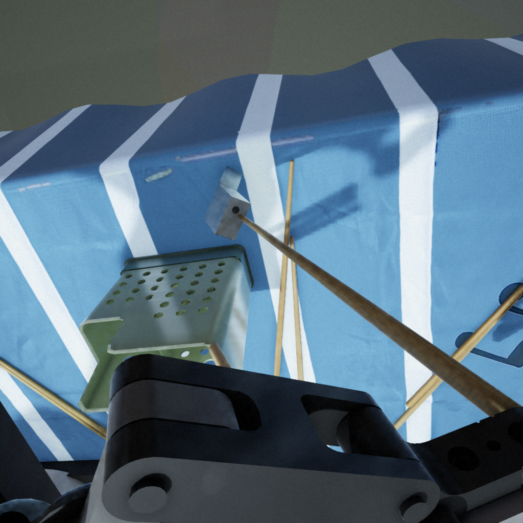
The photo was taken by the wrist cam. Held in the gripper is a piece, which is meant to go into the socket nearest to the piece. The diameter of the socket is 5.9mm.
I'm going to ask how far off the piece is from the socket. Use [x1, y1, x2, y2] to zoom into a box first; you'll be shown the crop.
[200, 170, 300, 270]
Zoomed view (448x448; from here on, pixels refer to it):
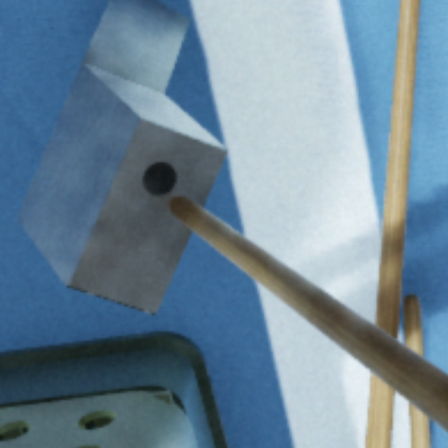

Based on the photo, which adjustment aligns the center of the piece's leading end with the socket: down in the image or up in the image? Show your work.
Leading end at [175, 203], socket at [159, 179]
Gap along the axis ≈ 2.4 mm
Pushed straight in, it lands at [171, 198]
Its miss has a component of 21.1 px down in the image
Scale that way ≈ 5.67 px/mm
Offset = 21.1 / 5.67 = 3.7 mm
So: Up

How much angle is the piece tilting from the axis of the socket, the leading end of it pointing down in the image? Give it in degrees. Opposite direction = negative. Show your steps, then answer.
Leading end at [175, 203]
50 mm back along its center line: [291, 287]
If it were straight, that would be at [278, 307]
The difference has a component of 17.9 px up in the image
At about 6.39 px/mm, that's 17.9 / 6.39 = 2.8 mm
Its tail end leans asin(2.8 / 50) = 3° that way, so its leading end points down in the image
So: 3
